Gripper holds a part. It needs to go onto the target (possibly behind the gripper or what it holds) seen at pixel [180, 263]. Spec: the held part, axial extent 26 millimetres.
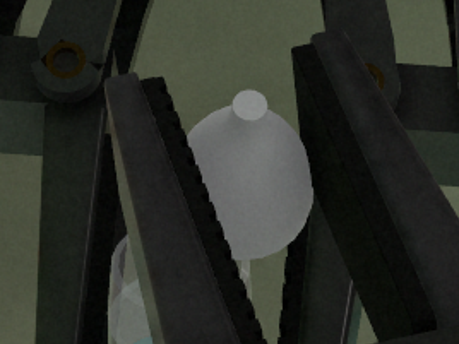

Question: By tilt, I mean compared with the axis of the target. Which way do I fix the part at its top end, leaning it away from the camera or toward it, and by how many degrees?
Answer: Away from the camera, 18°
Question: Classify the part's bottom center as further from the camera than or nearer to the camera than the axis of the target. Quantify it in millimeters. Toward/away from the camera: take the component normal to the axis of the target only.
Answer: further, 3 mm
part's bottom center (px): (240, 197)
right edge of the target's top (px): (250, 263)
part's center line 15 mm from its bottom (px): (245, 144)
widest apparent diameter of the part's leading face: 144 px
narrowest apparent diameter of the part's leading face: 126 px
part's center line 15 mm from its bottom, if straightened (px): (240, 116)
